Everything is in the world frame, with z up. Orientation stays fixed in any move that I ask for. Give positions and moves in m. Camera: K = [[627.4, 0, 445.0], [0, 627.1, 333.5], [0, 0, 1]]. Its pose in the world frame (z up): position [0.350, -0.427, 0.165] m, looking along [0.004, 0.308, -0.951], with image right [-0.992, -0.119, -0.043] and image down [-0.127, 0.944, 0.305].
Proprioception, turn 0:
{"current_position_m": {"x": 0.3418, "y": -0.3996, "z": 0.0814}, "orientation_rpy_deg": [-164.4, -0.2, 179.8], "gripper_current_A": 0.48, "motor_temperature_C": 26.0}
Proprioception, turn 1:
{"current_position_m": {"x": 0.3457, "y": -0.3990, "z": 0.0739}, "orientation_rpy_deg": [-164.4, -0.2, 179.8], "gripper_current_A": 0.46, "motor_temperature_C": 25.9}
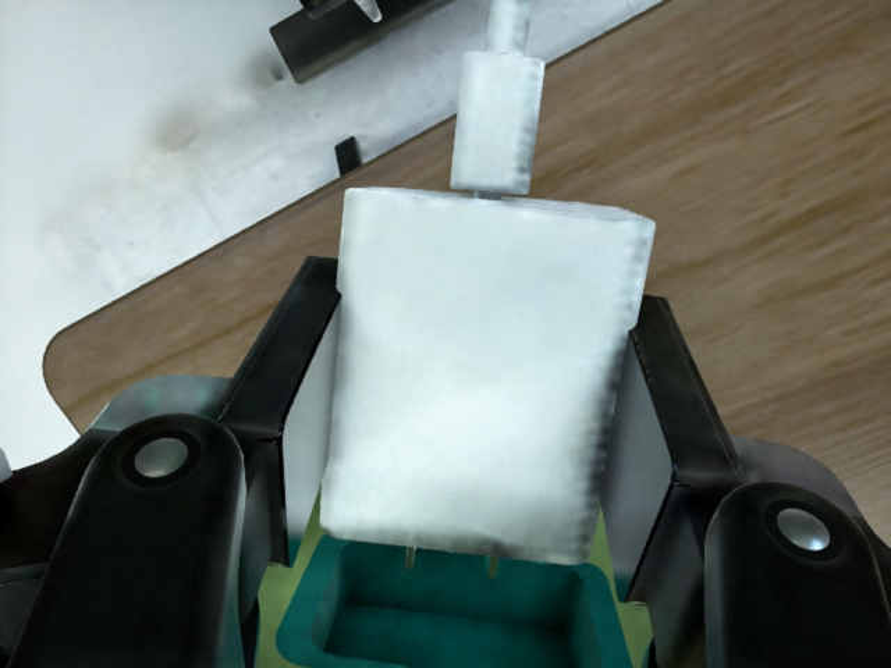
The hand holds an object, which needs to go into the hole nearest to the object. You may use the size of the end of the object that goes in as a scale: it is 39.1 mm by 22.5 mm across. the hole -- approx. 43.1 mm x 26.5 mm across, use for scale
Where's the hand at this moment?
{"x": 0.3457, "y": -0.3990, "z": 0.0739}
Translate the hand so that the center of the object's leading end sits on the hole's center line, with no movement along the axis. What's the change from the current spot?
{"x": -0.0023, "y": 0.0000, "z": 0.0017}
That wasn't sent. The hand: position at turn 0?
{"x": 0.3418, "y": -0.3996, "z": 0.0814}
